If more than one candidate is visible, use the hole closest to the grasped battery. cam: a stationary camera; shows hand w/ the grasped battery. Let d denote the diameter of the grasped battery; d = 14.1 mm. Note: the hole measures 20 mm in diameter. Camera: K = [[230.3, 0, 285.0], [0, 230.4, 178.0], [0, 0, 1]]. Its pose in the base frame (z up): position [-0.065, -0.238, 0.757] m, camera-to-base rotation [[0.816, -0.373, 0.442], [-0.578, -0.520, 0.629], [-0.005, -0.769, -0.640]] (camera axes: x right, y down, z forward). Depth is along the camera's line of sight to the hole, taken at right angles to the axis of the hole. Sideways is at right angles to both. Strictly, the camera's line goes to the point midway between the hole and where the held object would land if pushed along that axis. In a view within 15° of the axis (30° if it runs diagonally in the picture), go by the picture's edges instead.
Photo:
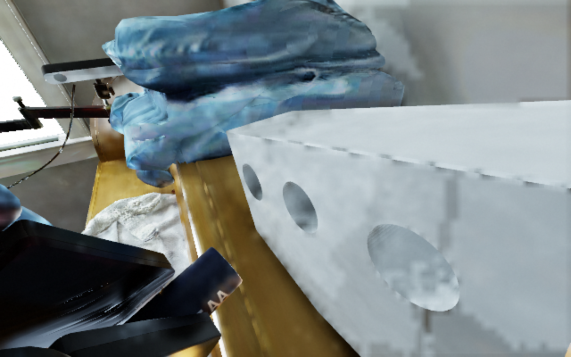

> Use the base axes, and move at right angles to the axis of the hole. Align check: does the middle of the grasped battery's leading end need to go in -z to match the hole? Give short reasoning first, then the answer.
Move down in the image ≈ -4.3 mm, along [0.00, -0.83, -0.56]
Move away from the camera ≈ -1.8 mm, along [0.00, 0.56, -0.83]
z: -4.3 × -0.56 + -1.8 × -0.83 = 3.9 mm
Answer: No
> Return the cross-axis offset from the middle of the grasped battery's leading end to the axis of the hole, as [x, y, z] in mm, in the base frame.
[0.0, 2.6, 4.0]
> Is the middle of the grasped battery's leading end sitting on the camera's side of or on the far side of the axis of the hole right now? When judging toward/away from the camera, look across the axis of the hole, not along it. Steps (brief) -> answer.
Leading end at (227, 263), hole at (298, 207)
Gap along the axis ≈ 29.0 mm
Pushed straight in, it lands at (302, 219)
Its miss has a component of 2.2 px away from the camera
Scale that way ≈ 1.22 px/mm
Offset = 2.2 / 1.22 = 1.8 mm
Answer: Far side
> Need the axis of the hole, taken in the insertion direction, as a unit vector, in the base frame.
[1.00, 0.00, 0.00]
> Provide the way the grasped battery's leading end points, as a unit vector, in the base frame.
[0.97, 0.21, 0.15]
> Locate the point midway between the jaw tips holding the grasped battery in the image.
(165, 325)
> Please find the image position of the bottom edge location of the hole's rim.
(313, 233)
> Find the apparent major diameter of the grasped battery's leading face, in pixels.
47
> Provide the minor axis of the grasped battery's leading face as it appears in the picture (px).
4
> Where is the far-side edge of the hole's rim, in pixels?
(289, 213)
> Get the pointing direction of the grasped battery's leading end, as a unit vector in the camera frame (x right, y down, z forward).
[0.67, -0.59, 0.46]
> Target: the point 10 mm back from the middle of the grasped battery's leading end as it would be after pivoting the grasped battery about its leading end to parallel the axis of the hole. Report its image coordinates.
(194, 282)
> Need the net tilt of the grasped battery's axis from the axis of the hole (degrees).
15
